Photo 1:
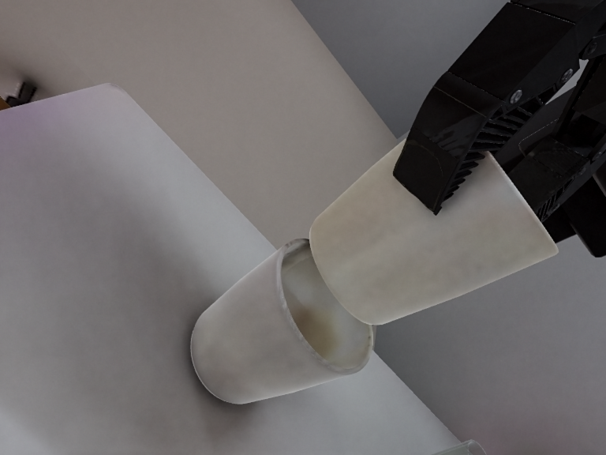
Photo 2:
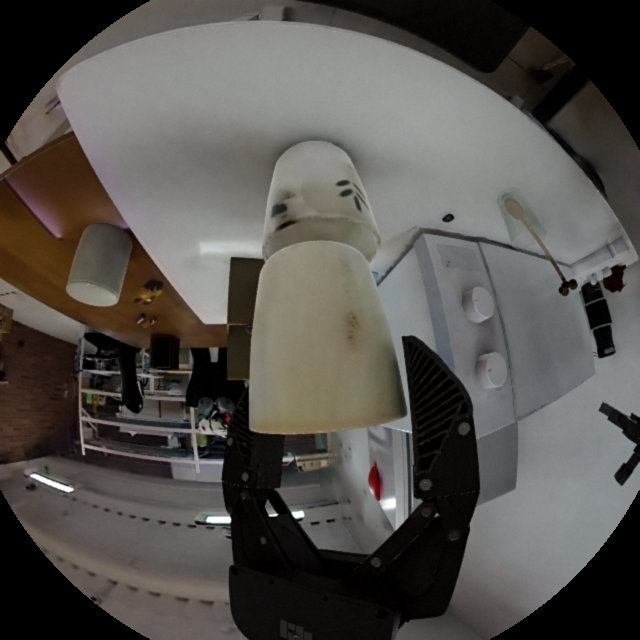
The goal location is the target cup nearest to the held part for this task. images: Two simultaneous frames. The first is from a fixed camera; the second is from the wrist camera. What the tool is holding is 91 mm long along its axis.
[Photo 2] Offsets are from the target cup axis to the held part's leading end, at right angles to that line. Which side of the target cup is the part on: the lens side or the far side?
the lens side
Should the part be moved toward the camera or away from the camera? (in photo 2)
away from the camera
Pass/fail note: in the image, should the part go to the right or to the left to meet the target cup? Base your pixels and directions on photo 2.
To the right
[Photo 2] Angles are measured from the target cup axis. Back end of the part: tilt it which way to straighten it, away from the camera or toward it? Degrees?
Away from the camera, 4°
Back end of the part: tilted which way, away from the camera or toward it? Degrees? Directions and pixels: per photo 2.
Toward the camera, 4°
